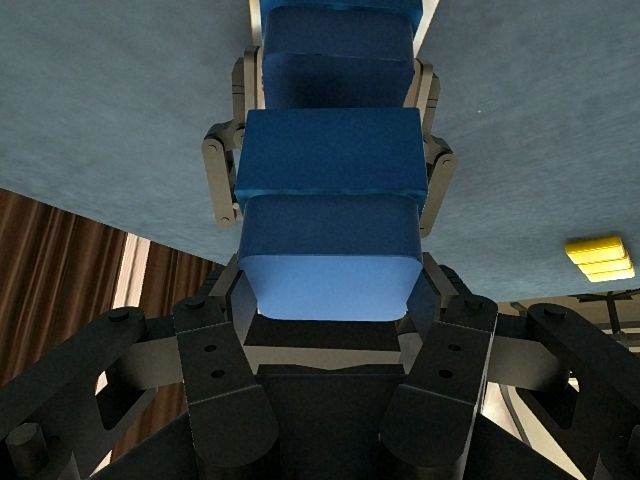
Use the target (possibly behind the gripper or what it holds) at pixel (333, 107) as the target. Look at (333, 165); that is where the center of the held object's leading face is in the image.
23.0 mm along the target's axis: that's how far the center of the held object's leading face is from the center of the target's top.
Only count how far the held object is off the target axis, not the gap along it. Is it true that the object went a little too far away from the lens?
Yes
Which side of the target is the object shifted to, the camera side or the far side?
The far side, 9 mm.
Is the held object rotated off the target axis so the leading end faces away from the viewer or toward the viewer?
Away
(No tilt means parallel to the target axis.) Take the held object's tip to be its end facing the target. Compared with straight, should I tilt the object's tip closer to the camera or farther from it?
Closer to the camera.
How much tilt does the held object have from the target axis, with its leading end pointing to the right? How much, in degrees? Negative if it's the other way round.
0
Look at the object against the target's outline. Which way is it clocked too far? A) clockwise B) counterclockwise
B
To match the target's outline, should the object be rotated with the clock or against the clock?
with
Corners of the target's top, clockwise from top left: (258, 50), (421, 61), (387, 149), (267, 142)
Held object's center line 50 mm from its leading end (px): (331, 269)
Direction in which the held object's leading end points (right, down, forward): [0.03, -0.87, 0.50]
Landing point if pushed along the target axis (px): (334, 120)
